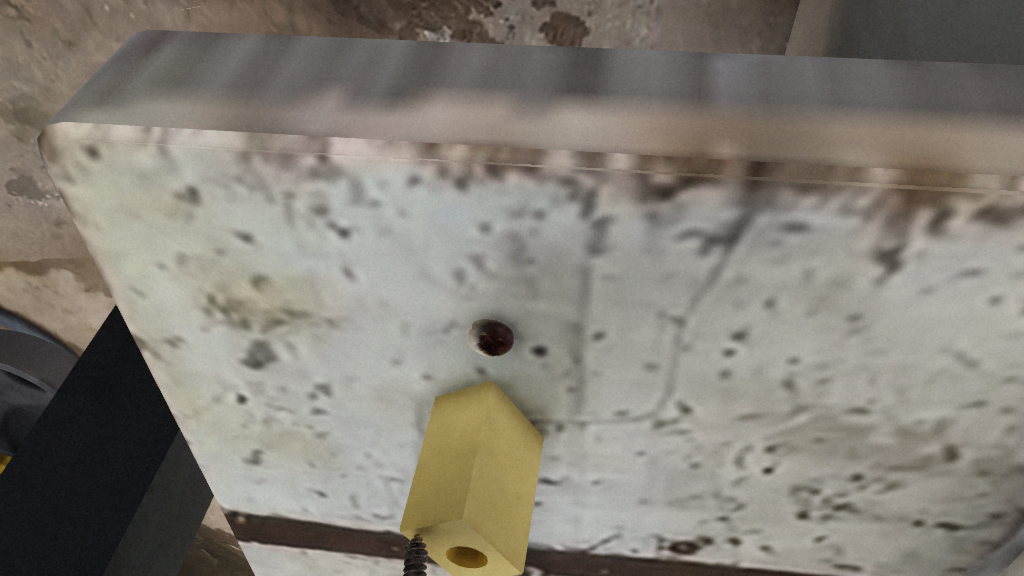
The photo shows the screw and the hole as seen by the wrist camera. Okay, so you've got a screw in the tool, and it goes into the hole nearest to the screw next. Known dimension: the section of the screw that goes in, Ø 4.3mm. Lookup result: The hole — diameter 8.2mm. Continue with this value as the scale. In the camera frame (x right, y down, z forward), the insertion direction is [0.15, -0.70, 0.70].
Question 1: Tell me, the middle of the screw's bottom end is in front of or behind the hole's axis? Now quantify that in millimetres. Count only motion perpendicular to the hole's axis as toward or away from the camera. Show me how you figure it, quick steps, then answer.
Leading end at (416, 535), hole at (466, 557)
Gap along the axis ≈ 0.4 mm
Pushed straight in, it lands at (417, 533)
Its miss has a component of 12.4 px toward the viewer
Scale that way ≈ 2.54 px/mm
Offset = 12.4 / 2.54 = 4.9 mm
So: 4.9 mm in front
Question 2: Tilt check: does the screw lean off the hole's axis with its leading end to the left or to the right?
Left
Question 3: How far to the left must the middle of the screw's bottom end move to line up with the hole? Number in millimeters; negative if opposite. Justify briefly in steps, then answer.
Leading end at (416, 535), hole at (466, 557)
Gap along the axis ≈ 0.4 mm
Pushed straight in, it lands at (417, 533)
Its miss has a component of 53.4 px to the left
Scale that way ≈ 5.27 px/mm
Offset = 53.4 / 5.27 = 10.1 mm
So: -10.1
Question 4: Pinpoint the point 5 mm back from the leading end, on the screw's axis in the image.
(415, 560)
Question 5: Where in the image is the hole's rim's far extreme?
(464, 567)
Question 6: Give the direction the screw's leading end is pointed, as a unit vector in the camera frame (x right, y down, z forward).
[-0.01, -0.71, 0.71]
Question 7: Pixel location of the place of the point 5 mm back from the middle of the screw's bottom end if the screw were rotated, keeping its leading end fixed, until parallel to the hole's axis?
(410, 560)
